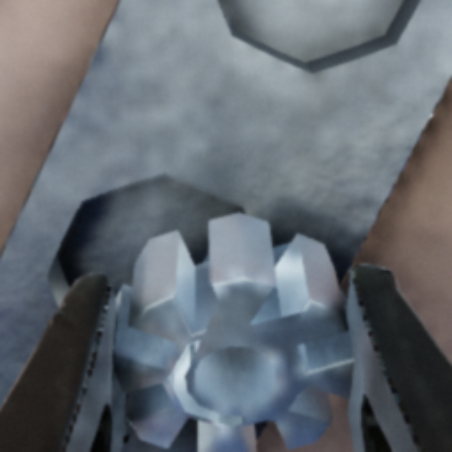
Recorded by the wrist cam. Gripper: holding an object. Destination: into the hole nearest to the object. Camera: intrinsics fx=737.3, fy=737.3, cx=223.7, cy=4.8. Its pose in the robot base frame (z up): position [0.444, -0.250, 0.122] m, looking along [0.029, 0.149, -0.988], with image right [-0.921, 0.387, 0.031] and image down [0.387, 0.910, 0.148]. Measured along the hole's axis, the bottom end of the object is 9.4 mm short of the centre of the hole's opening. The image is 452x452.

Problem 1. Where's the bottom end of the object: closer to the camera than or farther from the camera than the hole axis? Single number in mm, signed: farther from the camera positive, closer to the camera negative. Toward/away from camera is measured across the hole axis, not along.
-1
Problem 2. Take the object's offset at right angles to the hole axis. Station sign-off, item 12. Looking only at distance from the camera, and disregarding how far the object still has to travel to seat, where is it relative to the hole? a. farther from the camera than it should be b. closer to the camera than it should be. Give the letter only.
b
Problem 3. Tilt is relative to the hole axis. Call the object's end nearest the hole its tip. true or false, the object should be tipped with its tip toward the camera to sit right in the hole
false
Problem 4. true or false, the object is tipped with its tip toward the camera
true
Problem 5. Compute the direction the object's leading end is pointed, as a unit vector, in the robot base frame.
[-0.10, -0.23, -0.97]
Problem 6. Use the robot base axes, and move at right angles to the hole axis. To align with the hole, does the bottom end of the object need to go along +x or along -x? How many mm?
10 mm +x
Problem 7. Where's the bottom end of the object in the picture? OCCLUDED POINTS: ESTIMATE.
[231, 305]
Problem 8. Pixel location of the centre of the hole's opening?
[159, 280]
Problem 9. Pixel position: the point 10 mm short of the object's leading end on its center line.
[234, 365]
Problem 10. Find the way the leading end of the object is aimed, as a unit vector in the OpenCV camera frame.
[-0.03, -0.39, 0.92]
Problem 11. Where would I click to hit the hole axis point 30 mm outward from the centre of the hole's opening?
[144, 419]
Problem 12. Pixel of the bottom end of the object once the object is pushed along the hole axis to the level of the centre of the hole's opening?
[228, 271]
